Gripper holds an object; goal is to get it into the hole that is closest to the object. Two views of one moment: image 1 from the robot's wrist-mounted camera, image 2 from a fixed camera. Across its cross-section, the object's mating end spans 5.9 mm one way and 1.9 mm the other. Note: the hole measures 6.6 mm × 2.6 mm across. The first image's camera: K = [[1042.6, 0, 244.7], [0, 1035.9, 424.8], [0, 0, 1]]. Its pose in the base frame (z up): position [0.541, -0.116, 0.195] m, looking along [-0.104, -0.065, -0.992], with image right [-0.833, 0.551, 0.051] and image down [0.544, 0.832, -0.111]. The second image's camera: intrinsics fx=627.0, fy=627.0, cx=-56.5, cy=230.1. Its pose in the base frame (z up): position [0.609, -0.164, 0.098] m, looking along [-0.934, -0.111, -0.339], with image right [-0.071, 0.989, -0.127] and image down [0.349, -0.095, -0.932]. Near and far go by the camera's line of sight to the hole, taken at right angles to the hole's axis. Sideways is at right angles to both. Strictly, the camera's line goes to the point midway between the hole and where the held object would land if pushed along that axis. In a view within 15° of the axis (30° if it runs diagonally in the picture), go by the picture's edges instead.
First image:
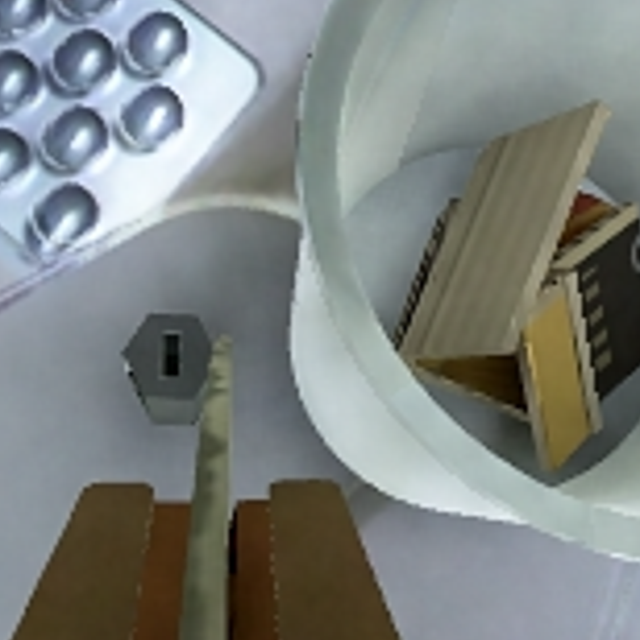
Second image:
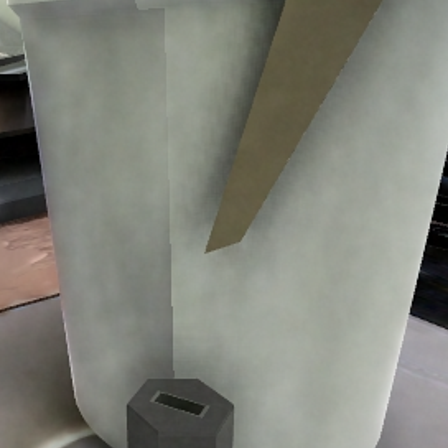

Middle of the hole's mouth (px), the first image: (170, 355)
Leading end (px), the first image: (224, 340)
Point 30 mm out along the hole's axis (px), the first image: (166, 312)
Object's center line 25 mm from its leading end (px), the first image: (222, 386)
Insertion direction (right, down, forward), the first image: [-0.05, 0.11, 0.99]
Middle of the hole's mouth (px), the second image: (179, 403)
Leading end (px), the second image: (209, 252)
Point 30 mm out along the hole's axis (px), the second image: (179, 212)
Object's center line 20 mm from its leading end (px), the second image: (275, 127)
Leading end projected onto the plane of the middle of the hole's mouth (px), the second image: (207, 380)
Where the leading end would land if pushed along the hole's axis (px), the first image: (219, 367)
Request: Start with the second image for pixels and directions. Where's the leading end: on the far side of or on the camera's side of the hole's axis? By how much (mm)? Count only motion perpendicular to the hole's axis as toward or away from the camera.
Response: 6.6 mm to the far side
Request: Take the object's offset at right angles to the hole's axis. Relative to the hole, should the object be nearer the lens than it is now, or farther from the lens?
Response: Nearer
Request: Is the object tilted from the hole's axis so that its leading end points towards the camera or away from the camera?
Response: Away
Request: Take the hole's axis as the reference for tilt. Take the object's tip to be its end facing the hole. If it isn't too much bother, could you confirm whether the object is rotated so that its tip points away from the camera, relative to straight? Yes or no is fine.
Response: Yes
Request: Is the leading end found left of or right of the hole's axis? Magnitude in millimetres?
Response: 3.9 mm right
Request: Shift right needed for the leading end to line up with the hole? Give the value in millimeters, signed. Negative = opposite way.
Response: -3.9
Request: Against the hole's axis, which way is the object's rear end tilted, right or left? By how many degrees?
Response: 21° right
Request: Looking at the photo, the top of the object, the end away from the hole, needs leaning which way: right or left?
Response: left
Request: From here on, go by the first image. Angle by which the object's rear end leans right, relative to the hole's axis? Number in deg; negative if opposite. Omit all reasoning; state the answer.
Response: -2
